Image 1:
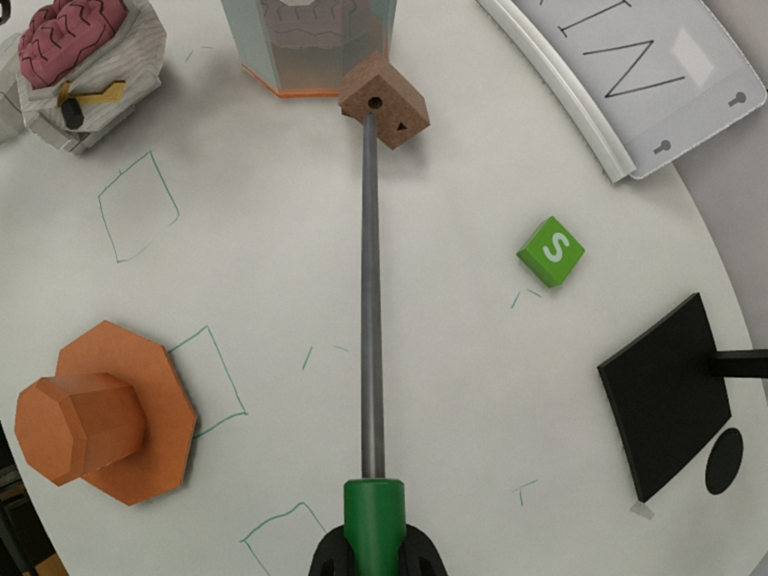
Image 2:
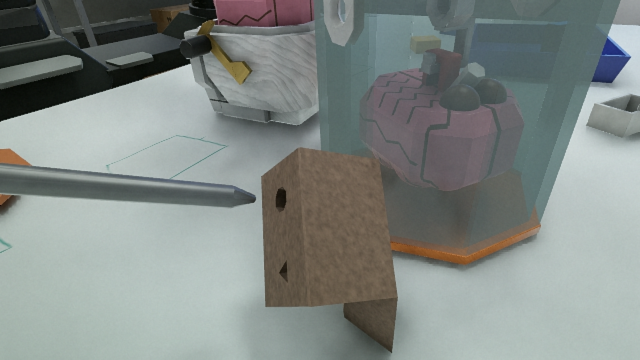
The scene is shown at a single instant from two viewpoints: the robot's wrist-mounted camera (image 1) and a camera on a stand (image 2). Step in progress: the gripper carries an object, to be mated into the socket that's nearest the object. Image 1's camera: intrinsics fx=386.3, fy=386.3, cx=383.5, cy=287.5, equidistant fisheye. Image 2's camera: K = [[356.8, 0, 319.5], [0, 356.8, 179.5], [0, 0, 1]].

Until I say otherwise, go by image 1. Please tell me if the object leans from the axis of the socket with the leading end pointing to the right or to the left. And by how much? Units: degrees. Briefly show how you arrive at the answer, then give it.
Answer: Leading end at (369, 113)
50 mm back along its center line: (369, 183)
If it were straight, that would be at (372, 183)
The difference has a component of 2.5 px to the left
At about 2.62 px/mm, that's 2.5 / 2.62 = 1.0 mm
Its back end leans asin(1.0 / 50) = 1° that way, so its leading end points to the right
=> 1 degree right
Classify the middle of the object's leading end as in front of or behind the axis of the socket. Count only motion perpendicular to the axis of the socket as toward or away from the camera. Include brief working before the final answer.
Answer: Image 1: leading end at (369, 113), socket at (375, 103)
Image 2: leading end at (255, 198), socket at (280, 199)
Let g be the gap along the axis, d the offset away from image 1's camera, and s the offset to the right in image 1
s ≈ -2.8 mm
In image 1 it looks 4.7 mm out along the axis: 0.52 g + 0.85 d + 0.01 s = 4.7
In image 2 it looks 7.2 mm out along the axis: 0.91 g + 0.17 d - 0.39 s = 7.2
Solving: g = 6.4 mm, d = 1.6 mm
=> Behind
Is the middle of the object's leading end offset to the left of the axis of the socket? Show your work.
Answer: Leading end at (369, 113), socket at (375, 103)
Gap along the axis ≈ 6.4 mm
Pushed straight in, it lands at (369, 106)
Its miss has a component of 5.7 px to the left
Scale that way ≈ 2.07 px/mm
Offset = 5.7 / 2.07 = 2.8 mm
=> Yes
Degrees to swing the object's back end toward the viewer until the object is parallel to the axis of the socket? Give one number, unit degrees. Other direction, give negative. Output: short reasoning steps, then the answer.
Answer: If it were straight, the object would be seen about 33° from end-on
It's seen about 33° from end-on
Its back end leans 33 - 33 = 0°
=> 0
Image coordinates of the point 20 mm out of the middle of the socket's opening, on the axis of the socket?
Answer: (376, 125)
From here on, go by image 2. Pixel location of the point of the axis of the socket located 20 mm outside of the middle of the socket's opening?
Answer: (209, 194)
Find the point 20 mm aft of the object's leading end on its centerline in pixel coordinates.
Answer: (180, 192)
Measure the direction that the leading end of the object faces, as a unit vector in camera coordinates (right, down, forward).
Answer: [0.86, 0.10, 0.50]
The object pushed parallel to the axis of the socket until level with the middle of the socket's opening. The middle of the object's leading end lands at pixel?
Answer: (276, 200)
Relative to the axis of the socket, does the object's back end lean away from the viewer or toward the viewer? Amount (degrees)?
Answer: 1 degree away
